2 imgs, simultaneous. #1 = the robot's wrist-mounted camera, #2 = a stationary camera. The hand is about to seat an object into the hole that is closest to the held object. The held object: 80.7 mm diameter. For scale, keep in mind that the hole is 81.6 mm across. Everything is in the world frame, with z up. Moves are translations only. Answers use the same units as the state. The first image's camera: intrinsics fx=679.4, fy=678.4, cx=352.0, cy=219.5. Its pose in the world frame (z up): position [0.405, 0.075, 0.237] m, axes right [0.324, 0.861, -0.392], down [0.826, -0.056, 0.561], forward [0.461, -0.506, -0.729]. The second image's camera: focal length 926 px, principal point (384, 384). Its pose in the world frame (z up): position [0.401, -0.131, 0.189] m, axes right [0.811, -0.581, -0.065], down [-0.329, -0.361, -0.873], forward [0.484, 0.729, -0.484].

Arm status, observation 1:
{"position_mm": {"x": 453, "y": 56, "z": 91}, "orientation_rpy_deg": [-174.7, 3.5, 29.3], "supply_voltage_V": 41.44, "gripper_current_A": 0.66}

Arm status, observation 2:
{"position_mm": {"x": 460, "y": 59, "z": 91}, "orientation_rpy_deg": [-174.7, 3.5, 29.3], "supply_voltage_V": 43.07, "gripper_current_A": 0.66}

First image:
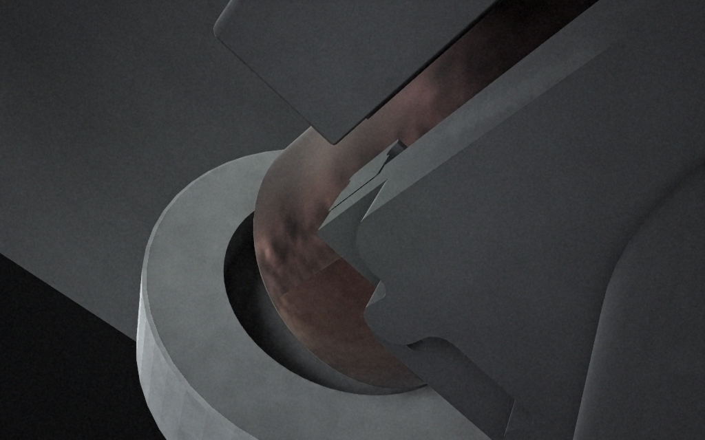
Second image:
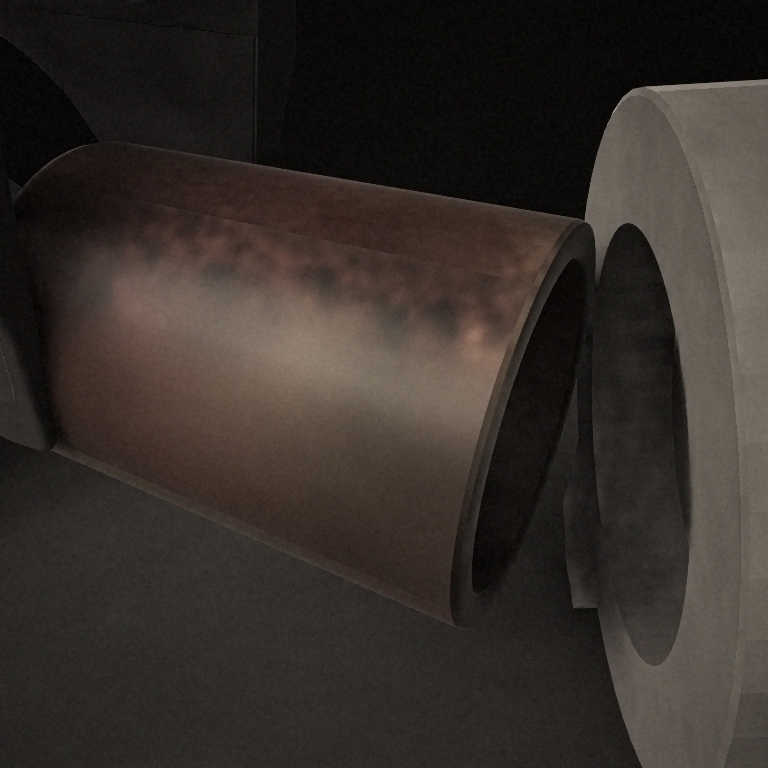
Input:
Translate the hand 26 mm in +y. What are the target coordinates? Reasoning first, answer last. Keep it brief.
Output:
Now at {"x": 460, "y": 59, "z": 91}
Move by {"x": 0, "y": 26, "z": 0}
x: 460 + 0 = 460
y: 59 + 26 = 85
z: 91 + 0 = 91
Answer: {"x": 460, "y": 85, "z": 91}
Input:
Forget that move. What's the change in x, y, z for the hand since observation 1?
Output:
{"x": 7, "y": 3, "z": 0}
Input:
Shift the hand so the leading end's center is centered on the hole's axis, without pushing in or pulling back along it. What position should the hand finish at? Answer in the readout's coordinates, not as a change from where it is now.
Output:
{"x": 458, "y": 56, "z": 89}
